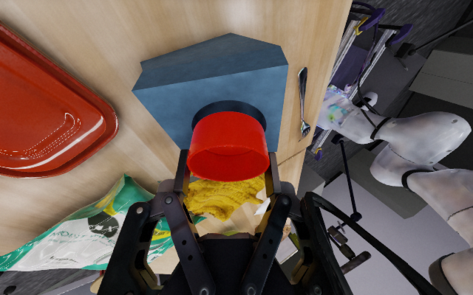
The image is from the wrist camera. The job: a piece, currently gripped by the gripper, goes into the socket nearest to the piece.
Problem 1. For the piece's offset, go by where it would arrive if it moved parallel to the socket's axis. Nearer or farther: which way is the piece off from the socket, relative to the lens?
Farther
